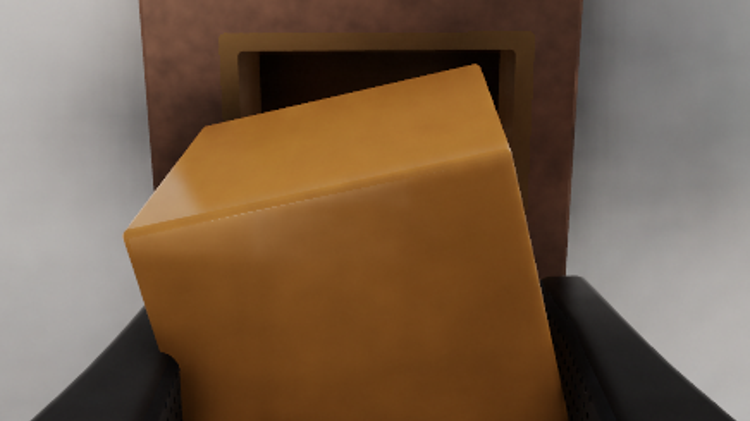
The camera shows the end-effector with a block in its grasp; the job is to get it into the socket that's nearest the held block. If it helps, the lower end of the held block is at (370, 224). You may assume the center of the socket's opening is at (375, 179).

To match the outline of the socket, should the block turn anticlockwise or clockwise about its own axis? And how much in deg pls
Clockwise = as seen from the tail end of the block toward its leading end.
13 degrees clockwise

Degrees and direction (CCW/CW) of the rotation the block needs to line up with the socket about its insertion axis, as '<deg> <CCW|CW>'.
13 CW

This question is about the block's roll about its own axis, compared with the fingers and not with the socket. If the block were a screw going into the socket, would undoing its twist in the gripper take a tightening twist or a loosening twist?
It would take a tightening twist of 14 degrees.

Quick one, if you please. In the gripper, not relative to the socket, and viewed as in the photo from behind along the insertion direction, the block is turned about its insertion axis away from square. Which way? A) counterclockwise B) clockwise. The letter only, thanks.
A

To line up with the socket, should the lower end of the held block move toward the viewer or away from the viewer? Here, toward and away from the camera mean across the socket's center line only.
Toward

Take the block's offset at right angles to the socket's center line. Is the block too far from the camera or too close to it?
Too far from the camera, by 3.3 mm.

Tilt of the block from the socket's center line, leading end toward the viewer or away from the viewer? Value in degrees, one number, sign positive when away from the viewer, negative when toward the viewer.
3

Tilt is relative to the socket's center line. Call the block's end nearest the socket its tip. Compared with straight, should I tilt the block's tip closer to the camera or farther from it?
Closer to the camera.

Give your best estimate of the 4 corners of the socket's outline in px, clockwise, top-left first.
(236, 49), (516, 49), (505, 300), (249, 297)

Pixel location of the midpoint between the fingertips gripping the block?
(378, 322)

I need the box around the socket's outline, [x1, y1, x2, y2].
[236, 49, 516, 300]

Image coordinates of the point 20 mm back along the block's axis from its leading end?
(365, 285)

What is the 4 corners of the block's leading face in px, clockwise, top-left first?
(200, 124), (479, 62), (534, 322), (273, 372)

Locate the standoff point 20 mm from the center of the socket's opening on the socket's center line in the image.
(372, 235)

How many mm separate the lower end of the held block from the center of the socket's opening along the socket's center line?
9.4 mm

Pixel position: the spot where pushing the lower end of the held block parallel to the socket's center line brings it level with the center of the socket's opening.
(372, 199)
